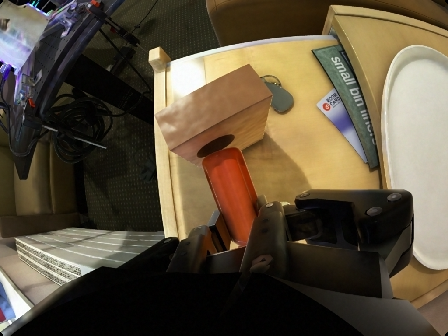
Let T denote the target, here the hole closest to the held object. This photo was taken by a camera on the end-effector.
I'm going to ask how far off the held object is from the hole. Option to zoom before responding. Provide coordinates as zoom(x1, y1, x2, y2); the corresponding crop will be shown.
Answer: zoom(120, 70, 300, 250)
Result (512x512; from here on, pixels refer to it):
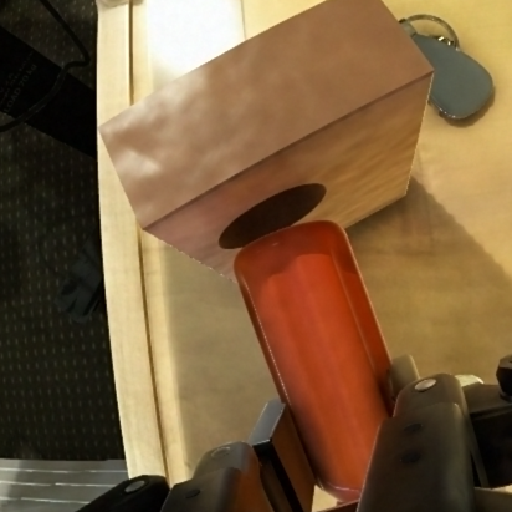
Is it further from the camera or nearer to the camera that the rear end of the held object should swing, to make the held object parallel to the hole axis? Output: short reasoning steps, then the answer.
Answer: If it were straight, the held object would be seen about 75° from end-on
It's seen about 81° from end-on
Its rear end leans 81 - 75 = 6° further from the camera, so its leading end points nearer to the camera
Answer: Nearer
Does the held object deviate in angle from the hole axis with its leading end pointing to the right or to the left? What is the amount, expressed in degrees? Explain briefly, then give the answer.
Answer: Leading end at (283, 236)
50 mm back along its center line: (348, 419)
If it were straight, that would be at (377, 409)
The difference has a component of 30.5 px to the left
At about 3.97 px/mm, that's 30.5 / 3.97 = 7.7 mm
Its rear end leans asin(7.7 / 50) = 9° that way, so its leading end points to the right
Answer: Right, 9 deg
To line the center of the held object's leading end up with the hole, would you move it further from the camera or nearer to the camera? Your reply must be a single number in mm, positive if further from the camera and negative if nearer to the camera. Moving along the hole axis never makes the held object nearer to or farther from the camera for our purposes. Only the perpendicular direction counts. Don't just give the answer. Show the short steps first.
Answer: Leading end at (283, 236), hole at (273, 217)
Gap along the axis ≈ 6.7 mm
Pushed straight in, it lands at (271, 214)
Its miss has a component of 3.7 px nearer to the camera
Scale that way ≈ 1.13 px/mm
Offset = 3.7 / 1.13 = 3.3 mm
Answer: 3.3
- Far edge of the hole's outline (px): (280, 231)
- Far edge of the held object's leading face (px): (287, 242)
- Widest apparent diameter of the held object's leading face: 106 px
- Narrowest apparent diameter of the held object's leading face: 17 px
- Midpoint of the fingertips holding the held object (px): (349, 408)
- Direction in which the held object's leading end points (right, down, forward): [-0.33, -0.94, 0.08]
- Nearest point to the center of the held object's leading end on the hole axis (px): (284, 239)
